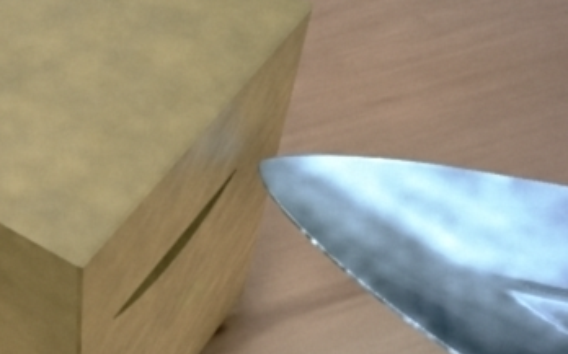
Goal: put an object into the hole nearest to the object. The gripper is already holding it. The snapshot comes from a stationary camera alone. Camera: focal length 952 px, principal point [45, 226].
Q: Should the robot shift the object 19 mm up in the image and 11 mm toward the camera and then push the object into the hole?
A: No. That move goes the wrong way. Tilt the object's tail end 7° toward the camera, pivoting on its leading end. Move the object 19 mm down in the image and 11 mm toward the camera. Then slide it straight in.
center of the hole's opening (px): [177, 247]
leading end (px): [258, 164]
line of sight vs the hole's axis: 75°
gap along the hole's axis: 3 mm
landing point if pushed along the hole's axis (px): [242, 157]
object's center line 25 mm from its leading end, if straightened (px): [393, 227]
